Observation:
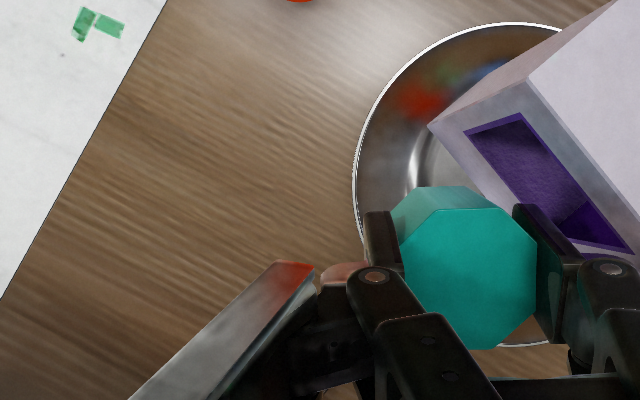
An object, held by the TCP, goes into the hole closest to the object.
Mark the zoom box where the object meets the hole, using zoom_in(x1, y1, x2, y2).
zoom_in(290, 40, 640, 390)
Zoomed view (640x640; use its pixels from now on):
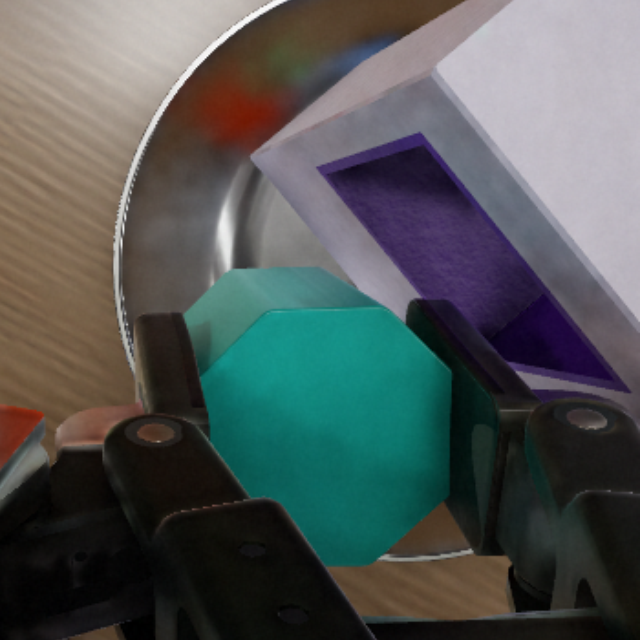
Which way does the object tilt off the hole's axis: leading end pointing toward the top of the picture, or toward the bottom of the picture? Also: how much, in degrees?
Up, 3.8°
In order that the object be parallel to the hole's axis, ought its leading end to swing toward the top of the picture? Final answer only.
No
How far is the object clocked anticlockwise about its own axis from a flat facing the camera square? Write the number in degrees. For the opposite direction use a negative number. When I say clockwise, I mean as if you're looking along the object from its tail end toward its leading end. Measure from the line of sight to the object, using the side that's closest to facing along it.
-18.3
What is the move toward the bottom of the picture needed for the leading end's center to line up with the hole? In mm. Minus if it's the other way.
0
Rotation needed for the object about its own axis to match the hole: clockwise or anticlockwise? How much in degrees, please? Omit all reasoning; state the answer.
Anticlockwise, 3.2°
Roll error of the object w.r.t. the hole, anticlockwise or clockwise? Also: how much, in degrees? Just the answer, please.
Clockwise, 3.2°
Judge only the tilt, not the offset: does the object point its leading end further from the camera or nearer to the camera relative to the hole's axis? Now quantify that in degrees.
Nearer, 9.7°
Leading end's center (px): (384, 317)
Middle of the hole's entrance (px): (451, 264)
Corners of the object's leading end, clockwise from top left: (315, 259), (379, 298), (471, 389), (388, 331)
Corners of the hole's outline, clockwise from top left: (325, 174), (423, 144), (615, 381), (473, 355)
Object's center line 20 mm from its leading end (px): (290, 407)
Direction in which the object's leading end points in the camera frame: [0.69, -0.71, -0.13]
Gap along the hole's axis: 13 mm
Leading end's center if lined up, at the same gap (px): (386, 319)
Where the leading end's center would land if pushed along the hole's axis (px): (449, 262)
